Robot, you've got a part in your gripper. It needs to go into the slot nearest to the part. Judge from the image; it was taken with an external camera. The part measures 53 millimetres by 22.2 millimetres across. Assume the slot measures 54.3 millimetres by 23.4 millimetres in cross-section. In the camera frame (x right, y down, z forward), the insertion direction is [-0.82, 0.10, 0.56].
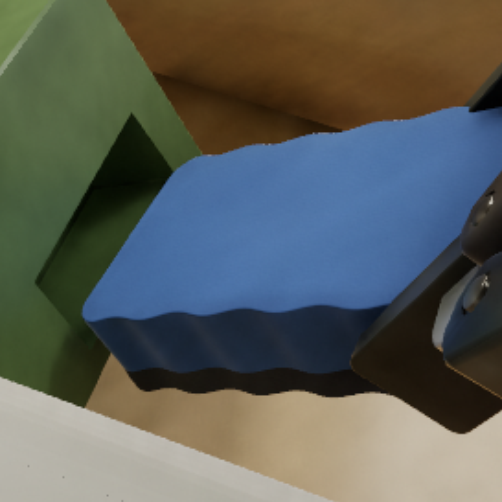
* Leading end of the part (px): (155, 268)
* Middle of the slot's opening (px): (113, 224)
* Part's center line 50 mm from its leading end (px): (342, 252)
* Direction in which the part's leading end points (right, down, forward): [-0.74, 0.13, 0.66]
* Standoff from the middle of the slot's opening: 10.7 mm
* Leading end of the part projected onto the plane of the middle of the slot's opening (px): (118, 270)
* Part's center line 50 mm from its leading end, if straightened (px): (360, 256)

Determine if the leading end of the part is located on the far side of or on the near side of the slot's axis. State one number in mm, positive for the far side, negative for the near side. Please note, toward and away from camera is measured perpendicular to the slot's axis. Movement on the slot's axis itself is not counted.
0.7

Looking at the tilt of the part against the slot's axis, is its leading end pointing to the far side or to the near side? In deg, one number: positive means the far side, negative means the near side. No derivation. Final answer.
7.6

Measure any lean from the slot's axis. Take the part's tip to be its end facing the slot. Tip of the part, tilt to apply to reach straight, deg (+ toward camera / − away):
7.6°

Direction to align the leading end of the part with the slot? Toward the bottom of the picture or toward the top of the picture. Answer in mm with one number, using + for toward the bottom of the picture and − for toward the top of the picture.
-10.7

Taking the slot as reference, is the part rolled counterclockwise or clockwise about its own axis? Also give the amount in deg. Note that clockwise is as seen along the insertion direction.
Clockwise, 4.3°

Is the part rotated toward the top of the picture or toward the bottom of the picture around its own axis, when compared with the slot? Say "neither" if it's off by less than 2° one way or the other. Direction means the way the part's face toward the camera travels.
Up
